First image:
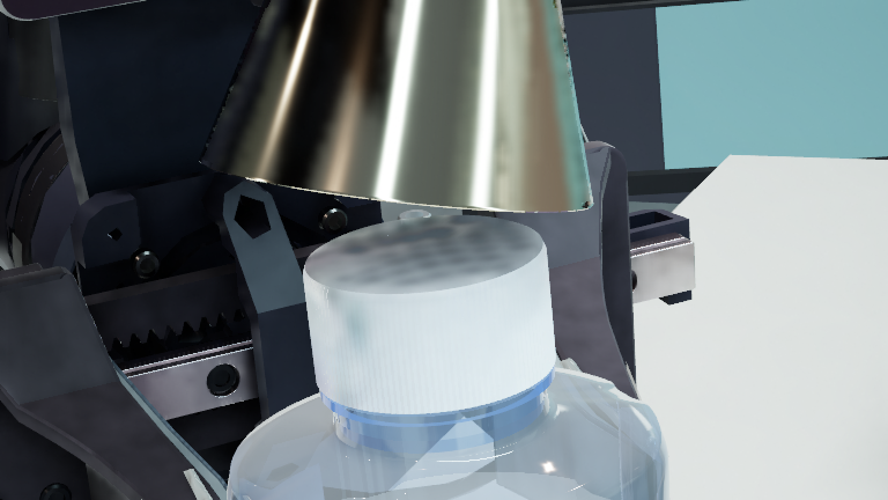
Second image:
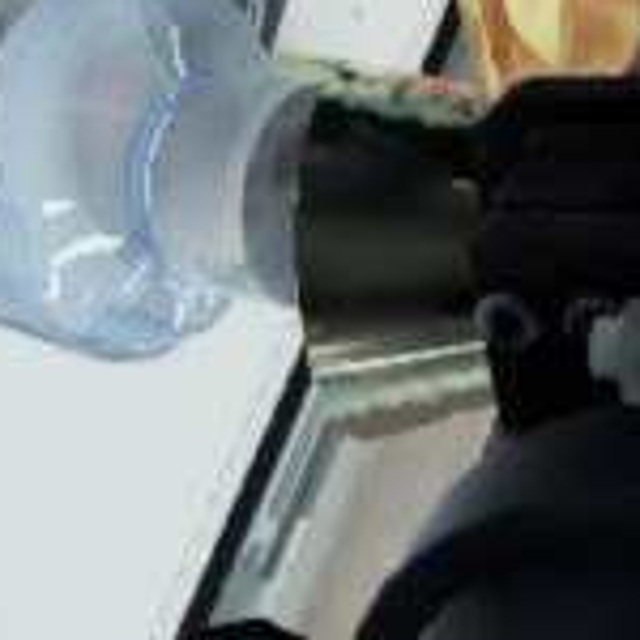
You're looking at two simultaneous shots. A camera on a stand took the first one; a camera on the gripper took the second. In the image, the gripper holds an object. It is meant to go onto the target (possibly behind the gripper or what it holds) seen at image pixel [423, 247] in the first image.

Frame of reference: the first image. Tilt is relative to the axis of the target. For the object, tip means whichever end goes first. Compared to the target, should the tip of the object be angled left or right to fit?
Right.

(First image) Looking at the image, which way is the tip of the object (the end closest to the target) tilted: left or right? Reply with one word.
left

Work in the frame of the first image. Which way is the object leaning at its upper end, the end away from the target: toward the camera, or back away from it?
Back away from it

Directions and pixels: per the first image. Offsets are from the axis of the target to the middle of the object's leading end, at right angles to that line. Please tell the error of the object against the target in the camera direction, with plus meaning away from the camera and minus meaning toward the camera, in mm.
-6 mm

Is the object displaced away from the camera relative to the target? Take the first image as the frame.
No

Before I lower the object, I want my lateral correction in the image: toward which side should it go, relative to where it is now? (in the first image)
The right.

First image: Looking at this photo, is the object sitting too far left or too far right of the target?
It's sitting too far left.
